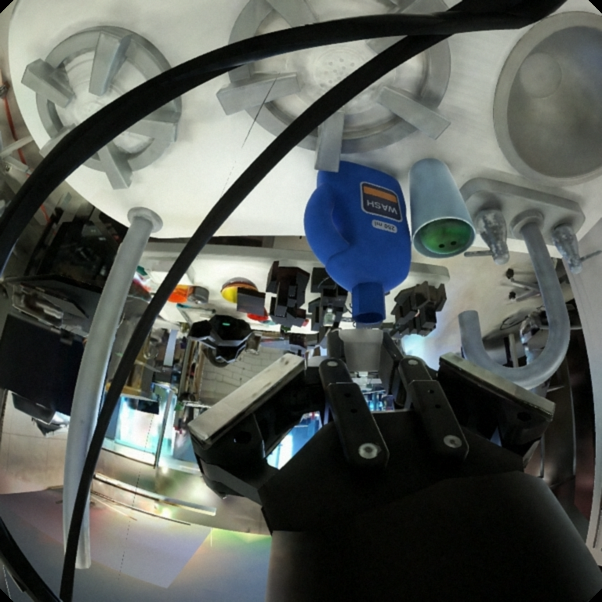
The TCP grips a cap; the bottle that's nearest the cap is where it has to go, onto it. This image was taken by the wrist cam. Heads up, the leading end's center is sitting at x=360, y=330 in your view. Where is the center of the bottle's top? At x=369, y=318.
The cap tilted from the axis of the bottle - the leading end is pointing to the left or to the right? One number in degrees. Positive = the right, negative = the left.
1

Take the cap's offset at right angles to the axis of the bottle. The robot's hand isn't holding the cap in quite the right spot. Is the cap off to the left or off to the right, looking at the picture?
It's off to the left.

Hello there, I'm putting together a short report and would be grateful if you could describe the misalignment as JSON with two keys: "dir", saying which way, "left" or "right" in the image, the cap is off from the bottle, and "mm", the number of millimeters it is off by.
{"dir": "left", "mm": 5.0}

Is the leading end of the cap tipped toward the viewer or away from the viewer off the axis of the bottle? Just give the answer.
Toward

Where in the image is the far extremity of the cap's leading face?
x=361, y=332

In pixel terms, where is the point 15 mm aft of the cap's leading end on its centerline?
x=360, y=357

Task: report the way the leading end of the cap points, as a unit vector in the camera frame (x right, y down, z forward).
[0.03, -0.98, 0.20]

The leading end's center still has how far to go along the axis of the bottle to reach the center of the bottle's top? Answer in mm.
7.9 mm

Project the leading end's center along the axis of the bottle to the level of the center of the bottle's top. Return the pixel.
x=360, y=318
